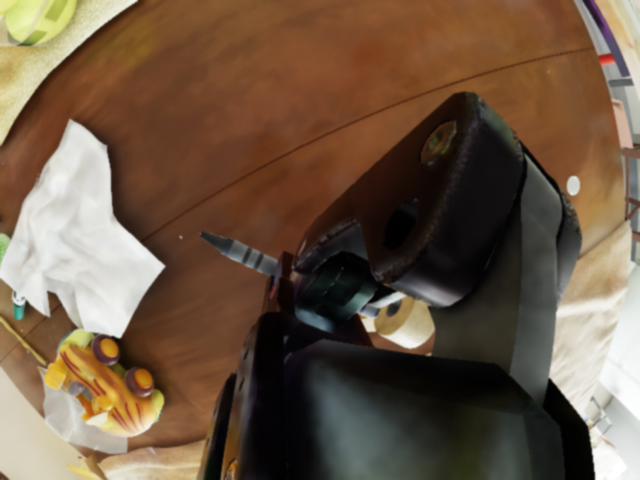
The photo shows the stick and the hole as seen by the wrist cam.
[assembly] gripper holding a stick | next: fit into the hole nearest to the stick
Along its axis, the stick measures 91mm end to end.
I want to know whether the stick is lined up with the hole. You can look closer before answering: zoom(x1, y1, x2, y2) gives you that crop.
zoom(320, 270, 420, 370)
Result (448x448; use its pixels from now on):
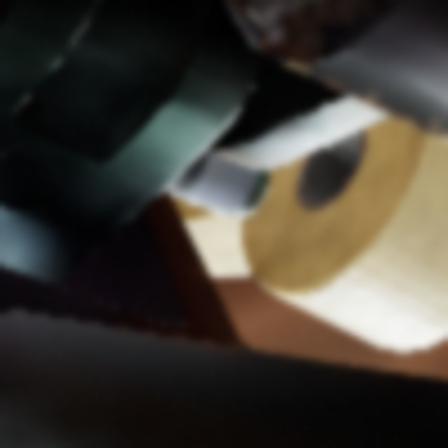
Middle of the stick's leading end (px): (252, 189)
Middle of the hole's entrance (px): (330, 165)
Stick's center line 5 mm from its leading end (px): (216, 174)
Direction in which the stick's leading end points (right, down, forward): [0.87, 0.43, 0.24]
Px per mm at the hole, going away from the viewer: 4.4
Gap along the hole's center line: 10 mm
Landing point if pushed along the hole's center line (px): (319, 226)
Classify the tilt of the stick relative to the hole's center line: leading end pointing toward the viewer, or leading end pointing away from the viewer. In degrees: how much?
Away, 1°
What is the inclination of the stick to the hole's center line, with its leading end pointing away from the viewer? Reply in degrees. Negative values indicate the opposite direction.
1
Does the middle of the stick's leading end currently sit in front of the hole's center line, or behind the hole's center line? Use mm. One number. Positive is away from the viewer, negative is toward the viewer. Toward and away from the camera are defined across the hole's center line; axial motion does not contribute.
-5
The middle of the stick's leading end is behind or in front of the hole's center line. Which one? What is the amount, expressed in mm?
In front, 5 mm
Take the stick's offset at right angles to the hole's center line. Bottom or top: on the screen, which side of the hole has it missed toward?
bottom
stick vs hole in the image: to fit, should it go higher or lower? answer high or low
high
